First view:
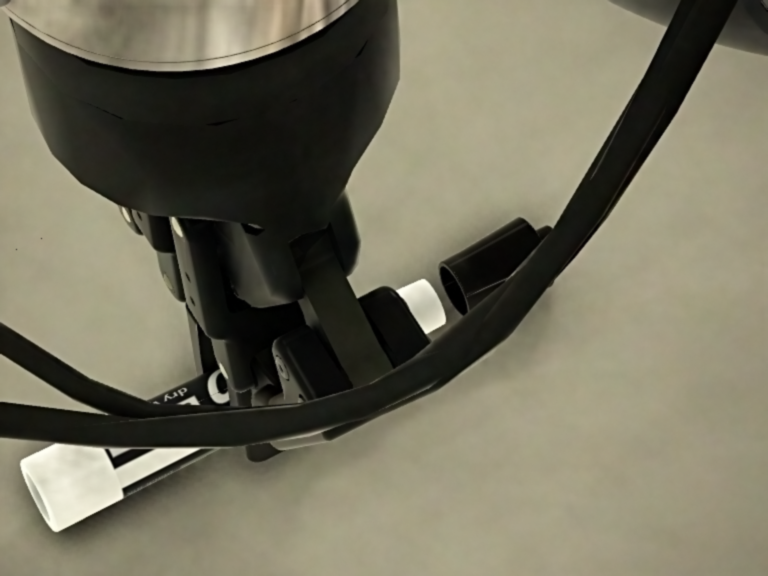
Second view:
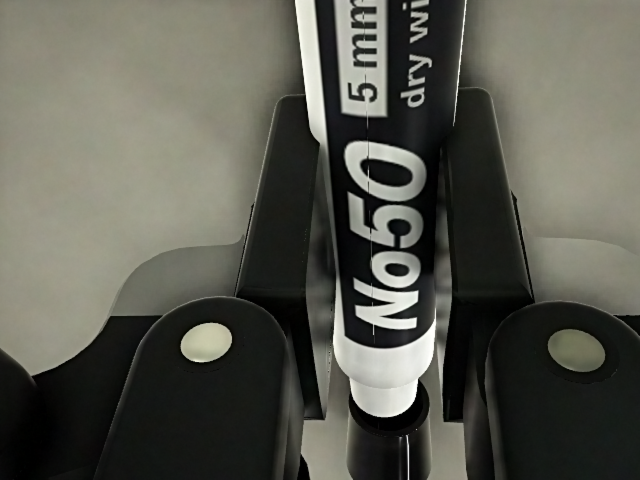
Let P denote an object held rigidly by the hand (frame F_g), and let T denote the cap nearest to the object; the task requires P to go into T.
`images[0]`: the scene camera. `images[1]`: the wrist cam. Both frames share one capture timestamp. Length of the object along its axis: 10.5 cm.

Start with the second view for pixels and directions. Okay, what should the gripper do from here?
Shift the object 1 mm right and 2 mm to the far side. Then push it straight in.
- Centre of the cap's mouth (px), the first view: (453, 291)
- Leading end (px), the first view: (433, 301)
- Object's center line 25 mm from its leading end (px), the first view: (341, 346)
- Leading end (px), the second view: (383, 388)
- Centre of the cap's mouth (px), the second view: (388, 400)
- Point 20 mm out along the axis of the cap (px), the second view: (388, 335)
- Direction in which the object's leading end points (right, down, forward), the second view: [0.08, 0.73, 0.68]
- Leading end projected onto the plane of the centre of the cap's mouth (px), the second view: (383, 406)
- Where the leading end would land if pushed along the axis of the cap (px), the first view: (455, 290)
